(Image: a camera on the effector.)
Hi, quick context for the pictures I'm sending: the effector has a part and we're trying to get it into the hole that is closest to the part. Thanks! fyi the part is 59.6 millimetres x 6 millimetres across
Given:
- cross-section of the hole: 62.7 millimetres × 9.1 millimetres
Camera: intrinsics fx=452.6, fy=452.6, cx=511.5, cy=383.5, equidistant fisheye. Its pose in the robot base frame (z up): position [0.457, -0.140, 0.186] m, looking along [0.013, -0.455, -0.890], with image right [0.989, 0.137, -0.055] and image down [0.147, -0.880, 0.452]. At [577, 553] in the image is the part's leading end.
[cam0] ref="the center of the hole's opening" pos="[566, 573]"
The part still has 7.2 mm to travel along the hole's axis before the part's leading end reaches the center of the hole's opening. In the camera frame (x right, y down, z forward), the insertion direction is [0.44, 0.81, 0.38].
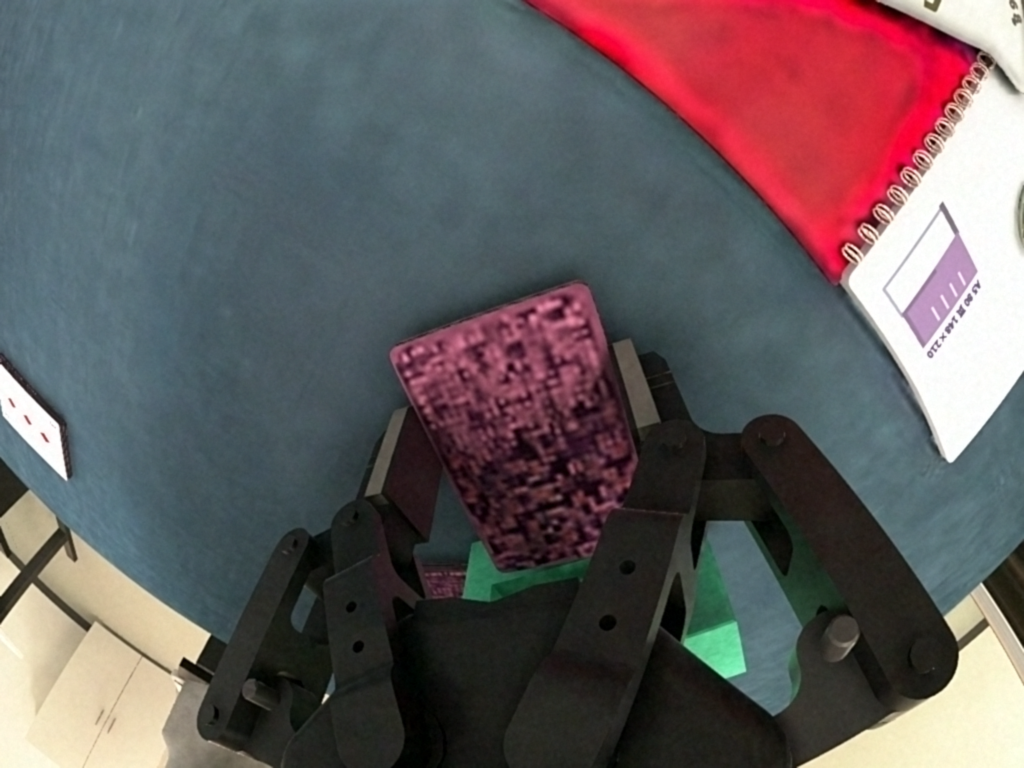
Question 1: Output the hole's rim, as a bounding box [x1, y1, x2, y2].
[489, 539, 650, 602]
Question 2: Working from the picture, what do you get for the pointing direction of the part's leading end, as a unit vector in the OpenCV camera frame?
[0.35, 0.88, 0.32]
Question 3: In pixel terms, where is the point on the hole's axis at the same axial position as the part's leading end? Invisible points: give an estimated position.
[558, 562]
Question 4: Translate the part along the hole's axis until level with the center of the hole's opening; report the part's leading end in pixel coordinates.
[584, 565]
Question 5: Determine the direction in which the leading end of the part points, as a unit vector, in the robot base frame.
[0.48, -0.87, 0.09]
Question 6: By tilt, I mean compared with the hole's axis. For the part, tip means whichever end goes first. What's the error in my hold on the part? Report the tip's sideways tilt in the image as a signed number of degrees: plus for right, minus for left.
-7°
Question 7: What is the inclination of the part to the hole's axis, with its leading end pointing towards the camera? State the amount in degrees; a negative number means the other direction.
+3
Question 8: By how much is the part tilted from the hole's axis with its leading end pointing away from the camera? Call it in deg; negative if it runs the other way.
-3
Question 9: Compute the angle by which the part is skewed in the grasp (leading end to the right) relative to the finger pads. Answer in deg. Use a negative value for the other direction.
0
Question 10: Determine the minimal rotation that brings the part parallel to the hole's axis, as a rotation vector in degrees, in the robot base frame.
[4, 3, 5]
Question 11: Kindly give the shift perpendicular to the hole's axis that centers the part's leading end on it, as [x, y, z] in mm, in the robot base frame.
[-6.2, -4.2, 1.4]
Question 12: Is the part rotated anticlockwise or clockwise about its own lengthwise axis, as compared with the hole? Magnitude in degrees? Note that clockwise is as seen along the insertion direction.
clockwise, 1°
